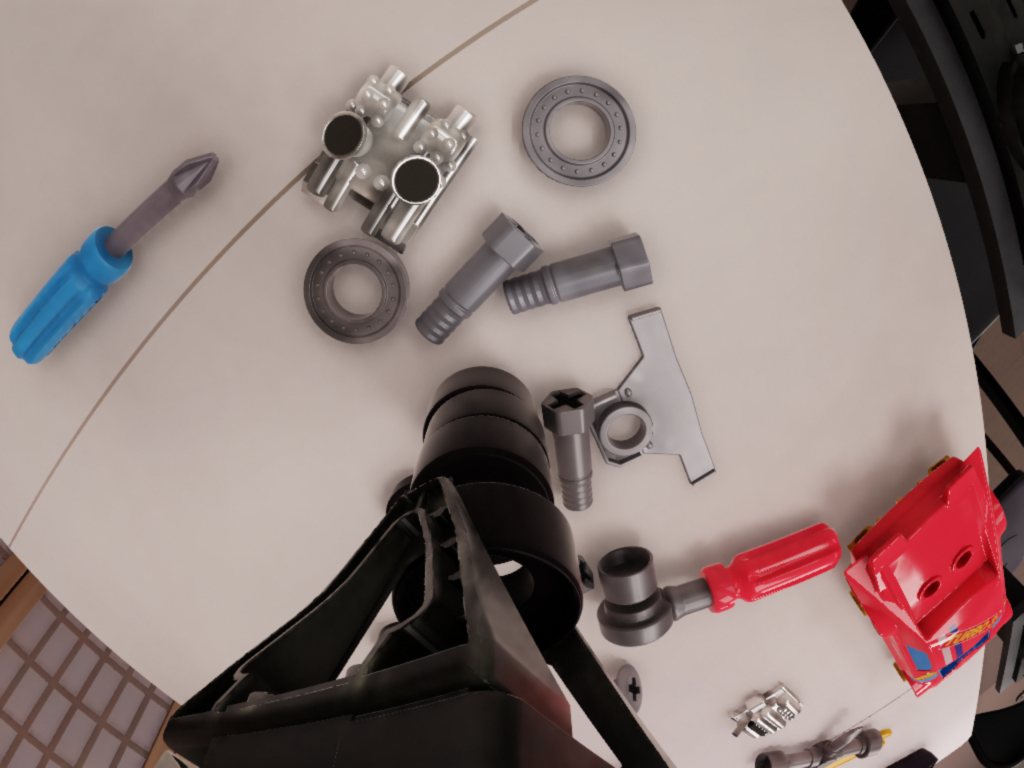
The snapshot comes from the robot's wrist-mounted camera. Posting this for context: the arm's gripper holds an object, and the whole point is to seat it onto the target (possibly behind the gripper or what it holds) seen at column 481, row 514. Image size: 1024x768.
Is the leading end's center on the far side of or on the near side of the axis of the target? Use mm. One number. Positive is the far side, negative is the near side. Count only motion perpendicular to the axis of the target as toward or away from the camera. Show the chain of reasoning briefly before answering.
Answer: Leading end at (488, 544), target at (481, 514)
Gap along the axis ≈ 20.3 mm
Pushed straight on, it lands at (489, 501)
Its miss has a component of 12.8 px to the near side
Scale that way ≈ 2.7 px/mm
Offset = 12.8 / 2.7 = 4.7 mm
So: -4.7

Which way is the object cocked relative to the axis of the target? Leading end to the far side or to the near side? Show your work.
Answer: If it were straight, the object would be seen about 39° from end-on
It's seen about 44° from end-on
Its rear end leans 44 - 39 = 5° to the far side, so its leading end points to the near side
So: near side

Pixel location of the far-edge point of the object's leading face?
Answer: (487, 598)

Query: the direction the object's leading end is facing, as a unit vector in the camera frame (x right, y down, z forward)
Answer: [-0.02, -0.45, 0.89]

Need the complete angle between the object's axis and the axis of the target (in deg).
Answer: 5°
